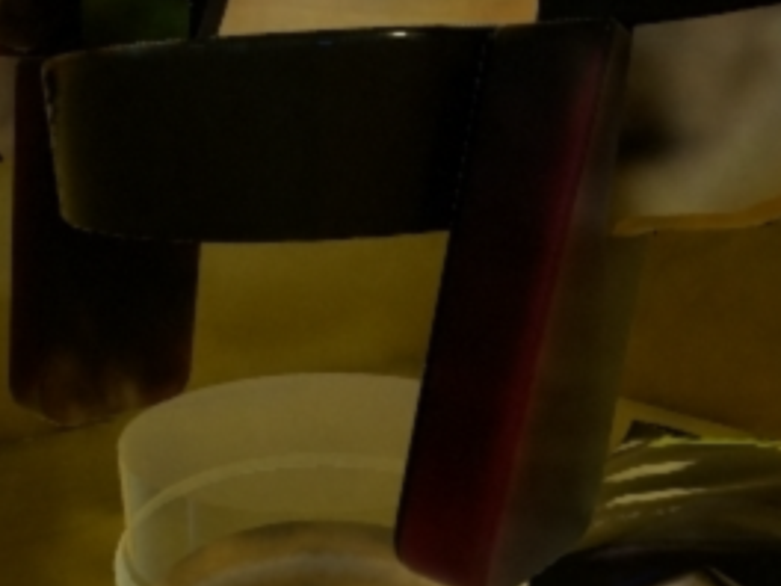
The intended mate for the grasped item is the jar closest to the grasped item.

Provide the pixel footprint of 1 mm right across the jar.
9.9

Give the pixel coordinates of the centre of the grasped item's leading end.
(310,196)

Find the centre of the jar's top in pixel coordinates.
(314,423)

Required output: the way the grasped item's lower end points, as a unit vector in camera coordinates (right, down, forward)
[0.05, 0.93, 0.36]

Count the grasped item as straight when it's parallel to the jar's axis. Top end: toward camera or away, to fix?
away

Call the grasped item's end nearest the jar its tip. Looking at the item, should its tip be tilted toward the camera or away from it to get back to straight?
toward

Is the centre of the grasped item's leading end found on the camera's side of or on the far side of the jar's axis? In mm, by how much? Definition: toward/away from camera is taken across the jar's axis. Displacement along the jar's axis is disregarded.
0.4 mm to the camera's side

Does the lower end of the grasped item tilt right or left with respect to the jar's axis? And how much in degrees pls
0.4 deg right

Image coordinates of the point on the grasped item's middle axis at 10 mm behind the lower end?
(306,79)

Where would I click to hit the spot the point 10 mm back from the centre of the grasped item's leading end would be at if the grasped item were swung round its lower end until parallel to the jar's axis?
(307,79)

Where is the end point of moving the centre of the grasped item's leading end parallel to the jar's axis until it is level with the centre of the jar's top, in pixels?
(315,424)

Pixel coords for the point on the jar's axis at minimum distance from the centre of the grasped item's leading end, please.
(308,196)

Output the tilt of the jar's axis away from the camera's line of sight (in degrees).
69.7

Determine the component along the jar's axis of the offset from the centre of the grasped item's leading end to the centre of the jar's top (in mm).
22.3
